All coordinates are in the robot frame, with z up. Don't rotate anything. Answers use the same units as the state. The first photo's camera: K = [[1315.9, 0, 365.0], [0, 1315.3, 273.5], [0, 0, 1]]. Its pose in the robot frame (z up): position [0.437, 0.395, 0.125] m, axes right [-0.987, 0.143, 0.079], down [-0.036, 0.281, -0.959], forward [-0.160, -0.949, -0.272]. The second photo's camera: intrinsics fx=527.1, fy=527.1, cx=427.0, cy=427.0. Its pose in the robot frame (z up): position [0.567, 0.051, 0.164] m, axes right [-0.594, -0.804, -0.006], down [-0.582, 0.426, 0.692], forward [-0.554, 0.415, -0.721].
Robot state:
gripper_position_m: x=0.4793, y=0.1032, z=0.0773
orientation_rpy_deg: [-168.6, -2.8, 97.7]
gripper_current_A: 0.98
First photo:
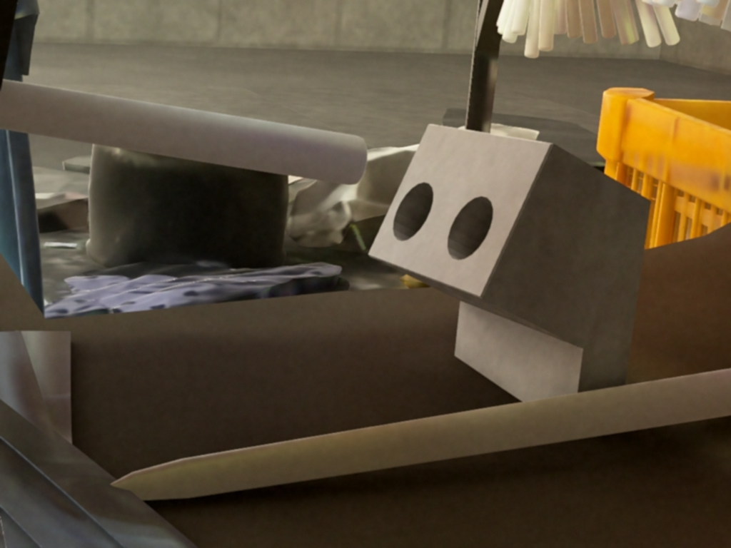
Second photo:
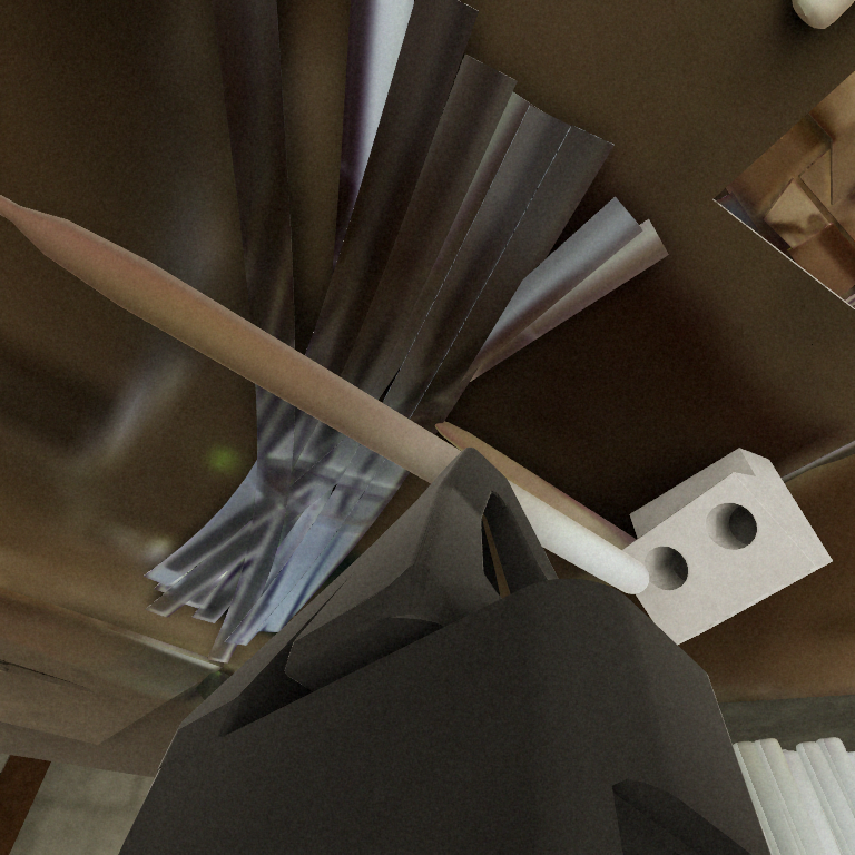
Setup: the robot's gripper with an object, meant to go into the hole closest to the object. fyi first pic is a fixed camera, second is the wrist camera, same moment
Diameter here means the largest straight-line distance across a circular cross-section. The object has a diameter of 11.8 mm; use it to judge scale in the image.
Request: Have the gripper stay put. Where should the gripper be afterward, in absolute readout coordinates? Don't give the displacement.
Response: x=0.4793, y=0.1032, z=0.0773
